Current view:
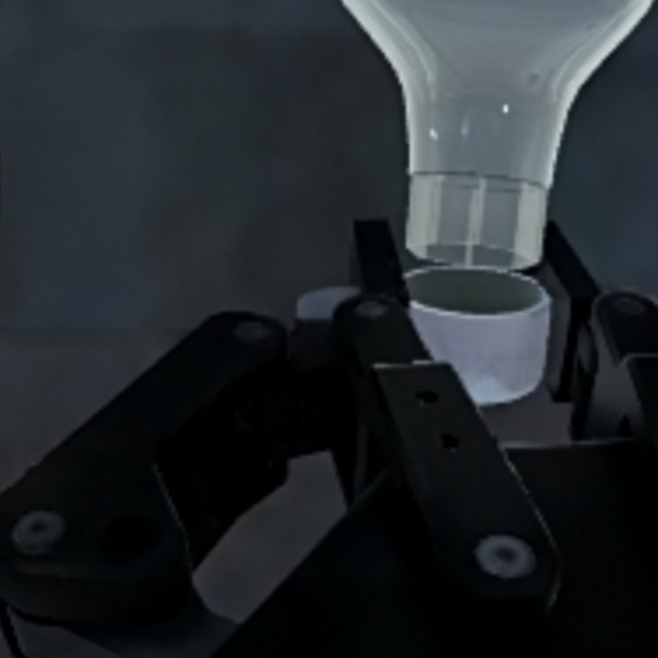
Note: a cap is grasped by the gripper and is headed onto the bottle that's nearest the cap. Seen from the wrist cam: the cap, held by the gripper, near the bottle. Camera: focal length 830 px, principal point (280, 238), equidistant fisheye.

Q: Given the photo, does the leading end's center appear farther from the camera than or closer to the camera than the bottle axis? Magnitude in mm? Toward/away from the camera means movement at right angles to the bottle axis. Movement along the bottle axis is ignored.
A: Unclear from this view: probably between 13.0 mm closer and 2.0 mm farther. I'd look again from closer, or from another side.

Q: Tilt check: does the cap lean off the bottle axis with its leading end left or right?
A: left

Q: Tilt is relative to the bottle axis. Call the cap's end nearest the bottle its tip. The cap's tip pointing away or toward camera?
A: toward

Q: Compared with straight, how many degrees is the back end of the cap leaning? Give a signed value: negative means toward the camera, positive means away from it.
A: +5°

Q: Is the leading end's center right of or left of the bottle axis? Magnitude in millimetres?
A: right, 0.5 mm
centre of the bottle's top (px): (472, 254)
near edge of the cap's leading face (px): (468, 317)
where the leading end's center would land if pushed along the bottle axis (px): (475, 254)
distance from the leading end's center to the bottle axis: 0.5 mm
